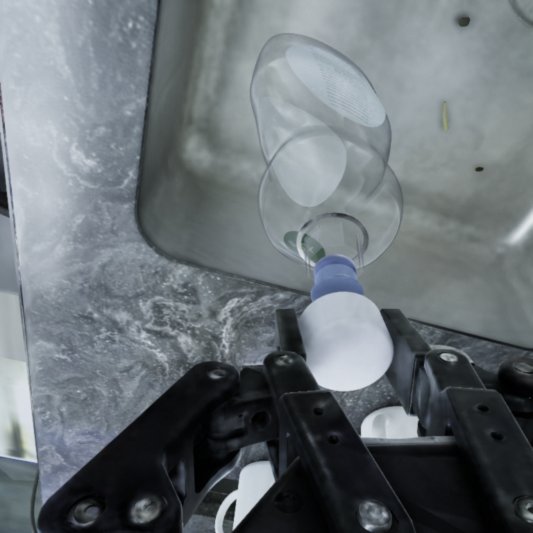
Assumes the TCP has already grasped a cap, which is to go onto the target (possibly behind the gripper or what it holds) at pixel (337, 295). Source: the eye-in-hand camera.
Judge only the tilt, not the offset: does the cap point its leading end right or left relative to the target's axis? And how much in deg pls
Left, 7°
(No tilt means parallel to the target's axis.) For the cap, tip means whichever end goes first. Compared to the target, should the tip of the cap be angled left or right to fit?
Right.
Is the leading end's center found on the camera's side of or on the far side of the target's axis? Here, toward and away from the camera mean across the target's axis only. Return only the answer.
Far side
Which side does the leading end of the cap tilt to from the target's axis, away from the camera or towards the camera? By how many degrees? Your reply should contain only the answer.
Away, 13°
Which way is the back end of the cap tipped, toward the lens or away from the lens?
Toward the lens
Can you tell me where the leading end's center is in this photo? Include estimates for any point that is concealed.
[339, 327]
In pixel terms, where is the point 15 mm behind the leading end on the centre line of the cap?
[347, 353]
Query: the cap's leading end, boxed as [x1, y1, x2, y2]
[297, 291, 382, 361]
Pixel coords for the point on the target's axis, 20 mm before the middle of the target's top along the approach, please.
[340, 335]
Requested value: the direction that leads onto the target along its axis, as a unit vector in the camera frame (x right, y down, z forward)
[0.06, -0.66, 0.75]
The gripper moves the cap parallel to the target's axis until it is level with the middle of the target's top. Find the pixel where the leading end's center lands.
[337, 303]
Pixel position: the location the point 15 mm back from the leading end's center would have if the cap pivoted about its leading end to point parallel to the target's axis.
[342, 360]
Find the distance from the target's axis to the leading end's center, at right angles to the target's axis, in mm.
4.0 mm
